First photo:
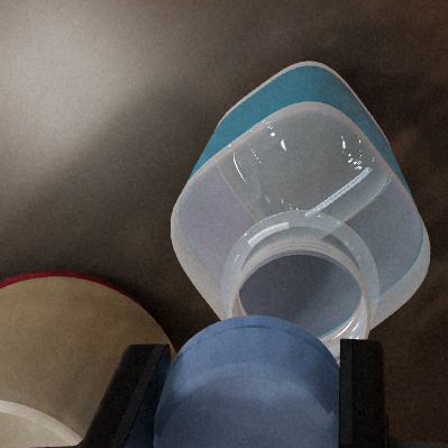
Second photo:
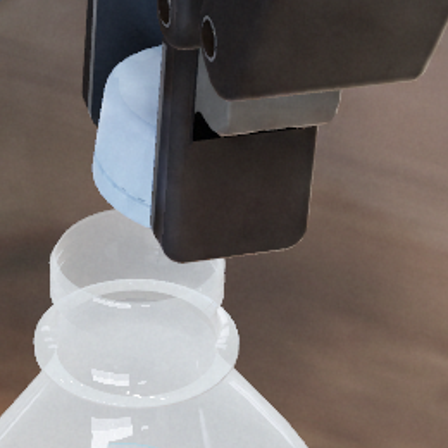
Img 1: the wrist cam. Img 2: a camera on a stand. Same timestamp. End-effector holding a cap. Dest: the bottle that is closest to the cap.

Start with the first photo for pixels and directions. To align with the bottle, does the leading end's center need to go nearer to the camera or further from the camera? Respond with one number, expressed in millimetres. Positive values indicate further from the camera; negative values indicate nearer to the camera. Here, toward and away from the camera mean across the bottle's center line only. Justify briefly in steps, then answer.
The first photo: leading end at (255, 398), bottle at (299, 319)
The second photo: leading end at (195, 182), bottle at (137, 257)
Let g be the gap along the axis, d the offset away from the first photo's camera, and s the offset to the right in the first photo
s ≈ -6.8 mm
In the first photo it looks 12.8 mm out along the axis: 0.37 g + 0.93 d + 0.05 s = 12.8
In the second photo it looks 11.2 mm out along the axis: 0.81 g + 0.13 d + 0.57 s = 11.2
Solving: g = 17.5 mm, d = 7.2 mm
Answer: -7.2

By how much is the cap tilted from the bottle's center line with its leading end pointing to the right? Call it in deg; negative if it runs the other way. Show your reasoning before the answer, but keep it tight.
Leading end at (255, 398)
10 mm back along its center line: (249, 434)
If it were straight, that would be at (251, 428)
The difference has a component of 1.2 px to the left
At about 6.34 px/mm, that's 1.2 / 6.34 = 0.2 mm
Its back end leans asin(0.2 / 10) = 1° that way, so its leading end points to the right
Answer: 1

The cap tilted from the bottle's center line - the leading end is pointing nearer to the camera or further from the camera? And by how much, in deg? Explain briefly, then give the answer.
If it were straight, the cap would be seen about 26° from end-on
It's seen about 33° from end-on
Its back end leans 33 - 26 = 7° further from the camera, so its leading end points nearer to the camera
Answer: 7 deg nearer

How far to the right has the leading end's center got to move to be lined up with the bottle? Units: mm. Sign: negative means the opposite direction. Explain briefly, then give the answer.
Leading end at (255, 398), bottle at (299, 319)
Gap along the axis ≈ 17.4 mm
Pushed straight on, it lands at (260, 354)
Its miss has a component of 36.6 px to the left
Scale that way ≈ 5.36 px/mm
Offset = 36.6 / 5.36 = 6.8 mm
Answer: 6.8

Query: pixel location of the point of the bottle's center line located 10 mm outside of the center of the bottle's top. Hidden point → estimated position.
(299, 341)

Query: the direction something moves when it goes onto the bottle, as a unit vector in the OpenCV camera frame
[-0.04, -0.07, 1.00]

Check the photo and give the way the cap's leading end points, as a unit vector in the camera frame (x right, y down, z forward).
[-0.02, -0.19, 0.98]

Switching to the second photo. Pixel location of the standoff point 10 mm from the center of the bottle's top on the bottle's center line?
(138, 203)

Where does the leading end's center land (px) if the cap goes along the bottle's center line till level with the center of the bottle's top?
(193, 277)
